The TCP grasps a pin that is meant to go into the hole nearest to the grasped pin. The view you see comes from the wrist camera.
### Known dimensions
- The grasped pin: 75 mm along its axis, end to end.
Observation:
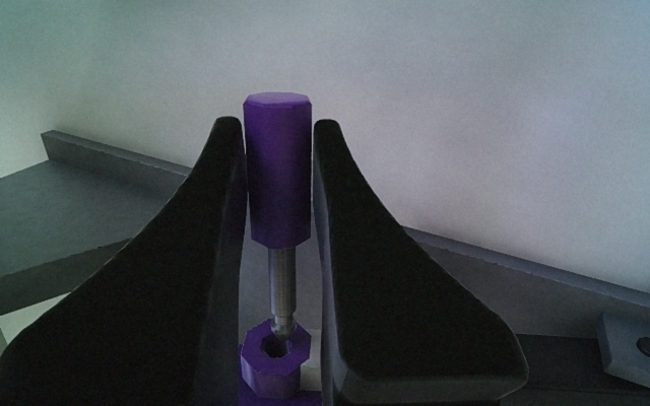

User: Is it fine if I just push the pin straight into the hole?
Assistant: No. Tilt the pin's tail end 4° toward the camera, pivoting on its leading end. Move the pin 2 mm left. Then slide it straight in.
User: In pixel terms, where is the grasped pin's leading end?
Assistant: (283, 336)
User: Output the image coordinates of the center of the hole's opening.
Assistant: (277, 345)
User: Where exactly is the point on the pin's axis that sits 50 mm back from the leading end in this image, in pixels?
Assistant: (280, 194)
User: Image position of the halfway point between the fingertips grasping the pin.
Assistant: (280, 134)
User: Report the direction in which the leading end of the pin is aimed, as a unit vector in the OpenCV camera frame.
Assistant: [-0.03, 0.90, 0.43]
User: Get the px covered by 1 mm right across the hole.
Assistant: 3.1
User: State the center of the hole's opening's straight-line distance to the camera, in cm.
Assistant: 13.8 cm
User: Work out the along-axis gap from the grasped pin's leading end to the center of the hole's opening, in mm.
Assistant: 3 mm
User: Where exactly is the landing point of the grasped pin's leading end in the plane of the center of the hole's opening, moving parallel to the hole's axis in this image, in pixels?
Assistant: (284, 344)
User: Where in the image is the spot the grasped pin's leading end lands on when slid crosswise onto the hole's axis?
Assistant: (277, 337)
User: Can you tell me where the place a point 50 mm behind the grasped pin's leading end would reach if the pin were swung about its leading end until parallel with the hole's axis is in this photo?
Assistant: (281, 200)
